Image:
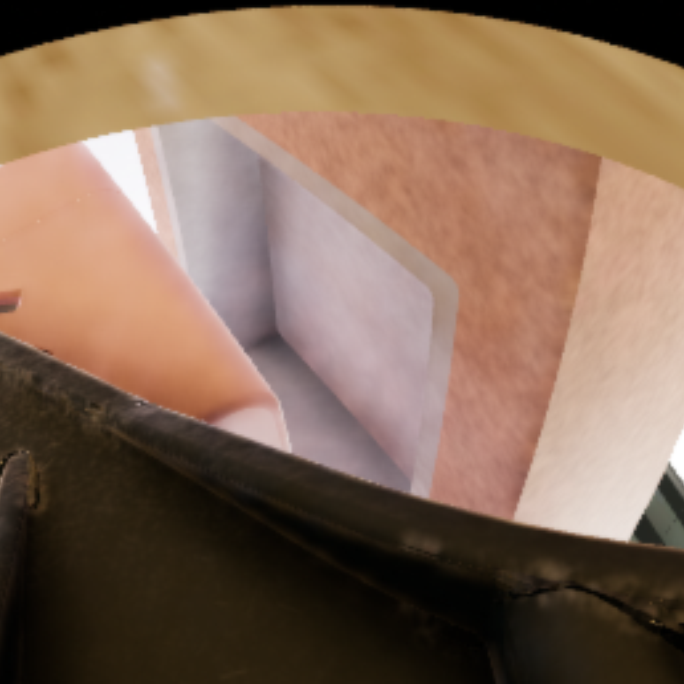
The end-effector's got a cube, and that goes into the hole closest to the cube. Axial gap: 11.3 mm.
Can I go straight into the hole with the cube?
No. Swing the cube's tail end 2 degrees up in the image and 8 degrees closer to the camera, pivoting on its leading end. Then slide it straight in.
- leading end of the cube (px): [213, 372]
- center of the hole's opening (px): [281, 343]
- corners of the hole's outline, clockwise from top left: [145, 75], [434, 293], [388, 609], [205, 367]
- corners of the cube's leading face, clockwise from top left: [80, 130], [280, 390], [326, 610], [179, 363]
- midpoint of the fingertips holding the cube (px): [66, 445]
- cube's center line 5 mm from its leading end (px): [182, 388]
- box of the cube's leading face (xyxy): [80, 130, 326, 610]
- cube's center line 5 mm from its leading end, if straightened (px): [183, 387]
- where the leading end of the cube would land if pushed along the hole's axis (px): [278, 340]
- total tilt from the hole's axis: 9 degrees
